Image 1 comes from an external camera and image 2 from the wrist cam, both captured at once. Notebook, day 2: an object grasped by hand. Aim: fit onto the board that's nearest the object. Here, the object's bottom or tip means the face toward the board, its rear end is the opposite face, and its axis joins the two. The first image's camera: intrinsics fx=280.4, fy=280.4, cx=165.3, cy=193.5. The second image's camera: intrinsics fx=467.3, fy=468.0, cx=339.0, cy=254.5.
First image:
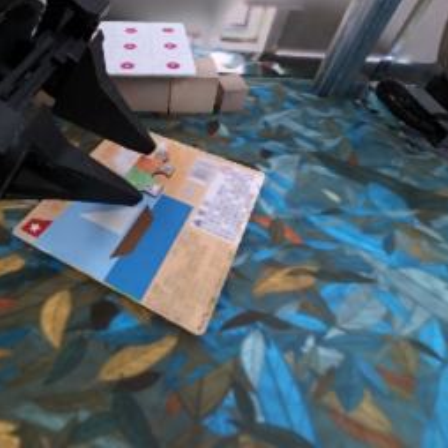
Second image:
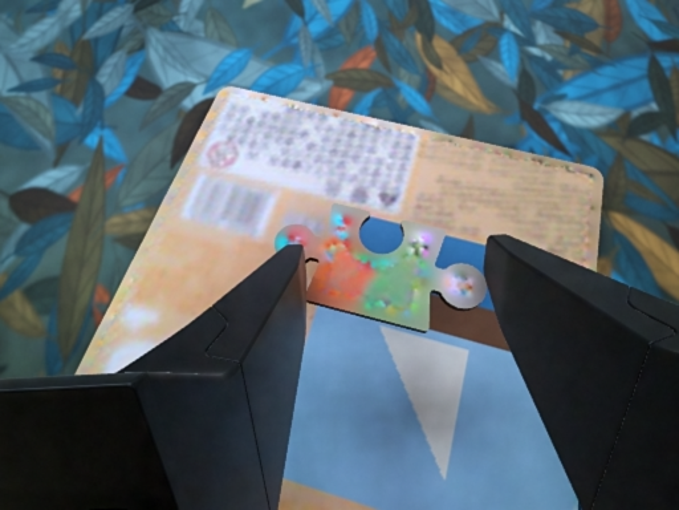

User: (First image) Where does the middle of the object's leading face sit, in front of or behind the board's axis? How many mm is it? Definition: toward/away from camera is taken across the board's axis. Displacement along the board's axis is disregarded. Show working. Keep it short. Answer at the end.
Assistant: The first image: bottom at (148, 177), board at (151, 200)
The second image: bottom at (377, 267), board at (350, 304)
Let g be the gap along the axis, d the offset away from the first image's camera, and s the offset to the right in the first image
s ≈ -2.4 mm
In the first image it looks 15.5 mm out along the axis: 0.62 g + 0.79 d + 0.01 s = 15.5
In the second image it looks 6.5 mm across the axis (right is positive): -0.97 d - 0.26 s = 6.5
Solving: g = 32.8 mm, d = -6.1 mm
Answer: 6.1 mm in front
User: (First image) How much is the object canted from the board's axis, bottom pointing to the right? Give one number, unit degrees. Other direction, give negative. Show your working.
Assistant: Bottom at (148, 177)
10 mm back along its center line: (147, 166)
If it were straight, that would be at (148, 166)
The difference has a component of 0.5 px to the left
At about 1.54 px/mm, that's 0.5 / 1.54 = 0.3 mm
Its rear end leans asin(0.3 / 10) = 2° that way, so its bottom points to the right
Answer: 2
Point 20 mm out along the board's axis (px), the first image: (151, 183)
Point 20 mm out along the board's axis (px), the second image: (351, 281)
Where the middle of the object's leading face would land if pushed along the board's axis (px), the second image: (371, 307)
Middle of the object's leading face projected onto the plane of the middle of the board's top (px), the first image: (148, 206)
